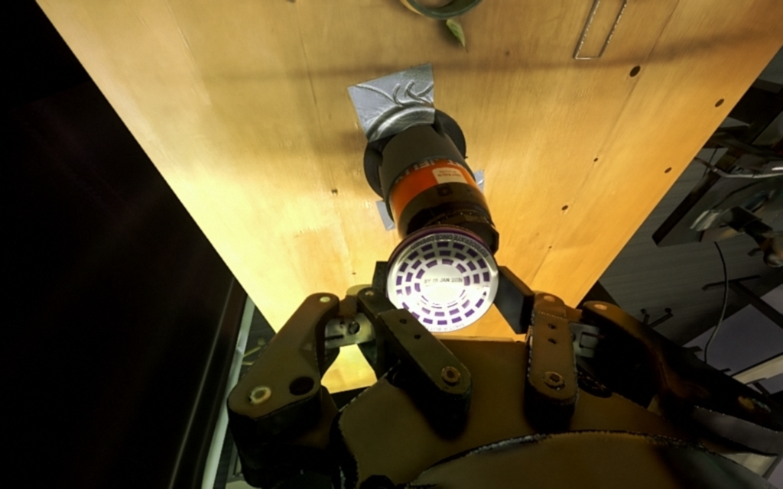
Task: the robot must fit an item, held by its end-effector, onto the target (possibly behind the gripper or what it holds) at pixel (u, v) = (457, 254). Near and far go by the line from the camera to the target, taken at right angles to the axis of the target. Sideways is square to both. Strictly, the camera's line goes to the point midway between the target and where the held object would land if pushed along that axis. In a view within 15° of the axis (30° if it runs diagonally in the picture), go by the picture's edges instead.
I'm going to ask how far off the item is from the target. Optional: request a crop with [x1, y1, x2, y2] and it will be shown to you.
[290, 130, 550, 390]
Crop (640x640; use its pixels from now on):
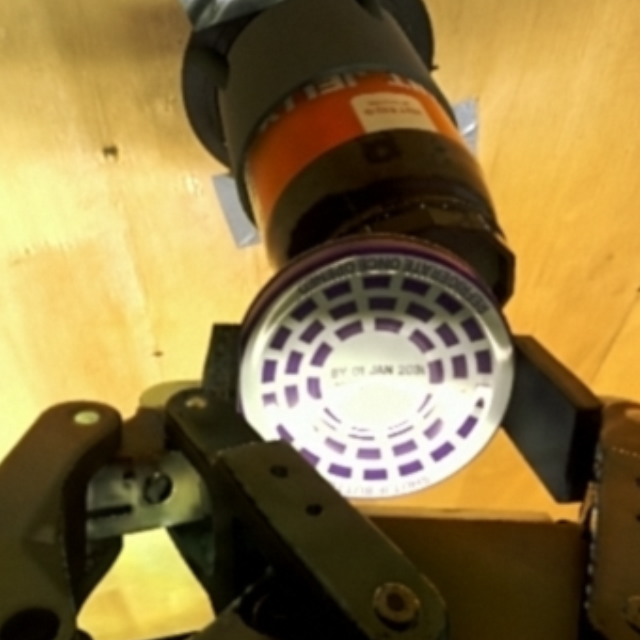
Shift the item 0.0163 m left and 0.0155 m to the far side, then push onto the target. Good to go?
No. That move goes the wrong way. Swing the item's back end 27° to the far side, pivoting on its leading end. Shift the item 0.0163 m right and 0.0155 m to the far side. Then push it straight on.
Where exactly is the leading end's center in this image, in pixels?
x=369, y=365
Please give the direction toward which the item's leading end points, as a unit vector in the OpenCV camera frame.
[0.00, -0.34, 0.94]
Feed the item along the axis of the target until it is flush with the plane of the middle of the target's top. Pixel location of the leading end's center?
x=343, y=295
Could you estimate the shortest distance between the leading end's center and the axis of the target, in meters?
0.0225 m
